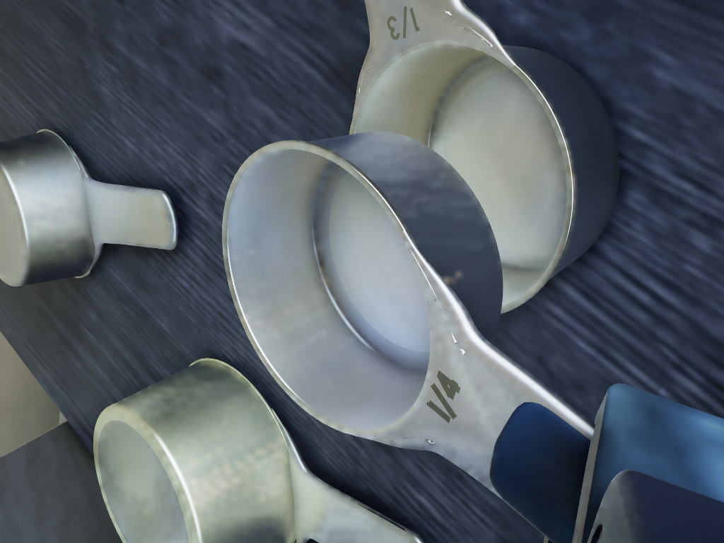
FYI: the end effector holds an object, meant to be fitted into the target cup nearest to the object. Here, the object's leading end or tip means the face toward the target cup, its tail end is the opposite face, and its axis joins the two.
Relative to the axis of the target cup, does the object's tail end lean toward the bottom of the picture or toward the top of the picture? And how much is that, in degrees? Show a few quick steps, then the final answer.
Leading end at (401, 256)
20 mm back along its center line: (334, 286)
If it were straight, that would be at (334, 280)
The difference has a component of 5.6 px toward the bottom of the picture
At about 5.04 px/mm, that's 5.6 / 5.04 = 1.1 mm
Its tail end leans asin(1.1 / 20) = 3° that way, so its leading end points toward the top of the picture
Answer: 3° down

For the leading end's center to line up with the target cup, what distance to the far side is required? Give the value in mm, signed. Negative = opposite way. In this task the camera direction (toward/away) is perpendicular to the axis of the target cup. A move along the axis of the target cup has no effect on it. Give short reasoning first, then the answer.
Leading end at (401, 256), target cup at (446, 183)
Gap along the axis ≈ 22.6 mm
Pushed straight in, it lands at (465, 232)
Its miss has a component of 2.9 px to the near side
Scale that way ≈ 3.32 px/mm
Offset = 2.9 / 3.32 = 0.9 mm
Answer: 0.9

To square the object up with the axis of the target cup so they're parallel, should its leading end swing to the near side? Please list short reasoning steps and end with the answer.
If it were straight, the object would be seen about 45° from end-on
It's seen about 47° from end-on
Its tail end leans 47 - 45 = 2° to the far side, so its leading end points to the near side
Answer: no
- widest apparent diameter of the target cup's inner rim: 271 px
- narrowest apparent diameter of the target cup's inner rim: 209 px
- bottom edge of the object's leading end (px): (445, 374)
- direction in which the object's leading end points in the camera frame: [0.70, -0.31, 0.64]
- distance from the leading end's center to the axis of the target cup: 12.3 mm
